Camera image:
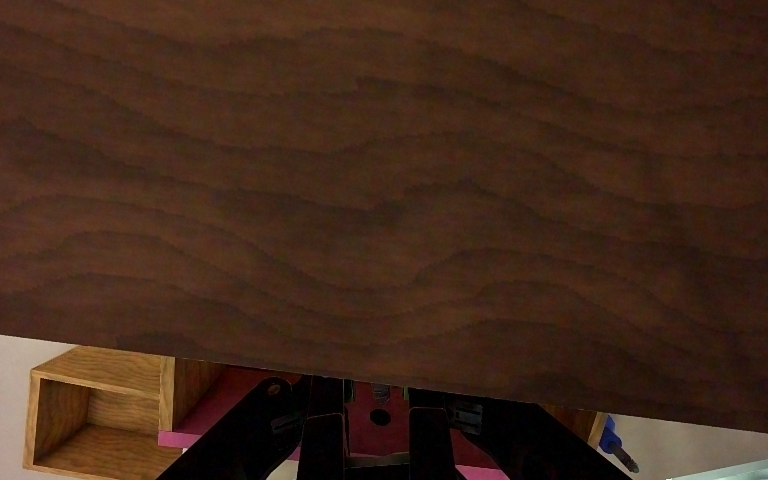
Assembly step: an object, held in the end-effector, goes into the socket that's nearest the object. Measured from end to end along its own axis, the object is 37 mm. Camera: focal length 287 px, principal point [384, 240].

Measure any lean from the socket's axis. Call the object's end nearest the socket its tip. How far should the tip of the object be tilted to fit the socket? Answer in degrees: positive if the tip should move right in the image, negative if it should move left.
-13°
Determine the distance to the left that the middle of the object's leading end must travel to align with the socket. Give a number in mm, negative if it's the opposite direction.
-1
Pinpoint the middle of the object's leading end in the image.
[382, 401]
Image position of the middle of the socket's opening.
[380, 415]
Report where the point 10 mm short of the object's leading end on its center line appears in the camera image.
[380, 385]
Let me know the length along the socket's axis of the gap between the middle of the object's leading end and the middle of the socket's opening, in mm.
9 mm
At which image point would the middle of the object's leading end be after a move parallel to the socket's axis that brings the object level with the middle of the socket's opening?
[379, 416]
